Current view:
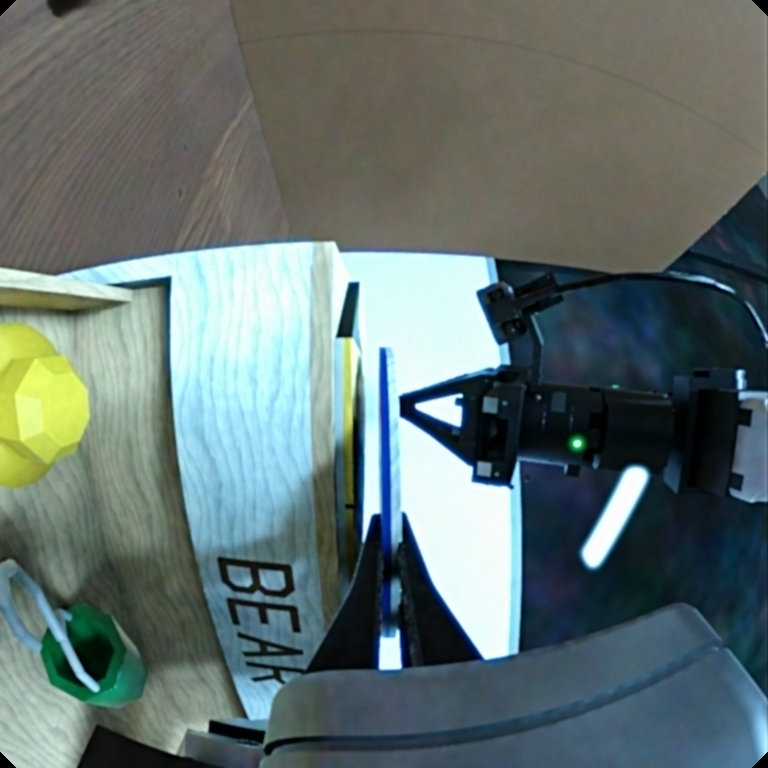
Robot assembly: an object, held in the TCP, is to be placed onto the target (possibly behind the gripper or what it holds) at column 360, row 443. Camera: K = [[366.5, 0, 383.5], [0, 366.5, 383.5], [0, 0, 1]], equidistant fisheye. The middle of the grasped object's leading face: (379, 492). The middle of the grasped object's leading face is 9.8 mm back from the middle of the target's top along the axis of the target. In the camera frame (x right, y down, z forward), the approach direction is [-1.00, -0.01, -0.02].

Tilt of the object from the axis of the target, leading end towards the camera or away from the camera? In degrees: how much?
0°
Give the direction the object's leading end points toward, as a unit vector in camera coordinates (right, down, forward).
[-1.00, 0.00, -0.02]
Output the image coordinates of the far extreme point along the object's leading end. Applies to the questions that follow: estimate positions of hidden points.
(378, 485)
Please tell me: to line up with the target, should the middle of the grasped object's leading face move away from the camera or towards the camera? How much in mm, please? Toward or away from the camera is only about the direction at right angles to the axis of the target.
Can't tell exactly from this view: somewhere between 2.0 mm away and 32.0 mm away. I'd look again from closer, or from another side.
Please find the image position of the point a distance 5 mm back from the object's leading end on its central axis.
(389, 492)
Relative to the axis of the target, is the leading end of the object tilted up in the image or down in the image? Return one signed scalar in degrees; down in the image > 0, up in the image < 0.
1
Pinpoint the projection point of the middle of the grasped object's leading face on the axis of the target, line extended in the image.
(379, 443)
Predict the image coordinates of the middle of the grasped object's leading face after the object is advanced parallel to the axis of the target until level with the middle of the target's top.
(359, 492)
